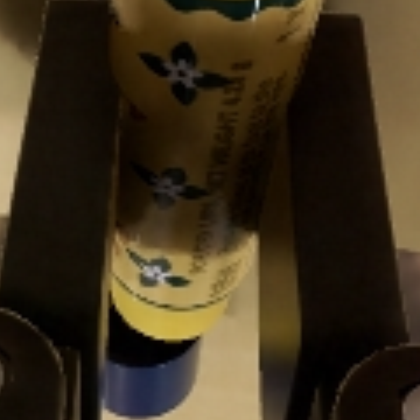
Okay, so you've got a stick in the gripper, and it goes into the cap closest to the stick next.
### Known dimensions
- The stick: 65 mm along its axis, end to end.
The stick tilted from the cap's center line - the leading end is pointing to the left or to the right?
left

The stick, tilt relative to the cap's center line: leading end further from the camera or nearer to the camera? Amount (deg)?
further, 5°

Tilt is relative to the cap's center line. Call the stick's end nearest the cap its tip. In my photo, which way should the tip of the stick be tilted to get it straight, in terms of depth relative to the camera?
Toward the camera
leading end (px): (168, 292)
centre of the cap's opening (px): (138, 307)
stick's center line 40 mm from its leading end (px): (200, 83)
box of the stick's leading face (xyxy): [111, 241, 226, 346]
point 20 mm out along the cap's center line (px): (140, 209)
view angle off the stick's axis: 27°
